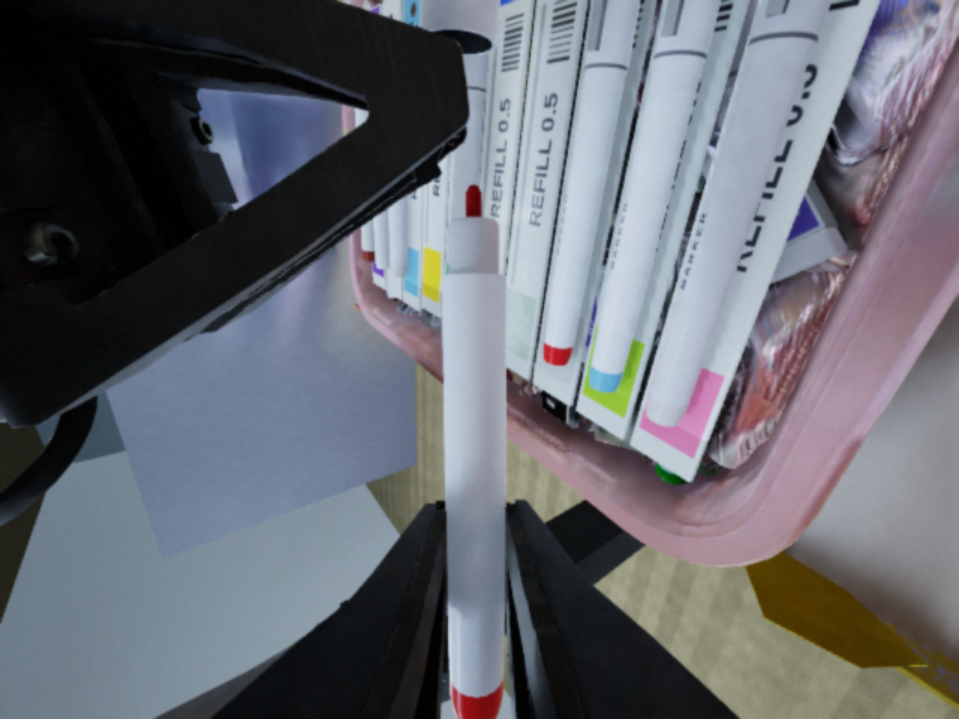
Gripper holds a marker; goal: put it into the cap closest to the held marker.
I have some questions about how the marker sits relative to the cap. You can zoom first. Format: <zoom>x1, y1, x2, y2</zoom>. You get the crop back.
<zoom>310, 0, 770, 460</zoom>
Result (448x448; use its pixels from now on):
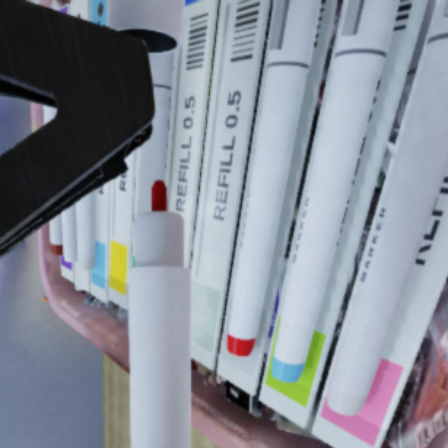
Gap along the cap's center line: 22.0 mm

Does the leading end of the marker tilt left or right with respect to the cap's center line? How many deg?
3.1 degrees left
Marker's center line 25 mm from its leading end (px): (159, 302)
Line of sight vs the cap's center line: 73.8 degrees
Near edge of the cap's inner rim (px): (144, 29)

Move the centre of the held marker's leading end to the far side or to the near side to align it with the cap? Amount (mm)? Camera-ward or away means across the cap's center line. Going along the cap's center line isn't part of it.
3.5 mm to the near side

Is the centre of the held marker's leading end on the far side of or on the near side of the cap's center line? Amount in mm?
3.5 mm to the far side
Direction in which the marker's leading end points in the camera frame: [0.00, -0.99, -0.12]
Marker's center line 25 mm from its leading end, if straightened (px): (153, 299)

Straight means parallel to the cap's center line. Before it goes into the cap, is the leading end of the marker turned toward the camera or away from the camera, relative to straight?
away

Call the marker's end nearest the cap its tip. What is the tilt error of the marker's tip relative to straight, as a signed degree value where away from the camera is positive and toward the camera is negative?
+15.0°
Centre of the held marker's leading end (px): (159, 180)

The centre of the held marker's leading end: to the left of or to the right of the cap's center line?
Right

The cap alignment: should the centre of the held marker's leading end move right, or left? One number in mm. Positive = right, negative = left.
-3.9
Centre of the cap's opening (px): (144, 41)
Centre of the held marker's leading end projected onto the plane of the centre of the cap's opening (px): (165, 50)
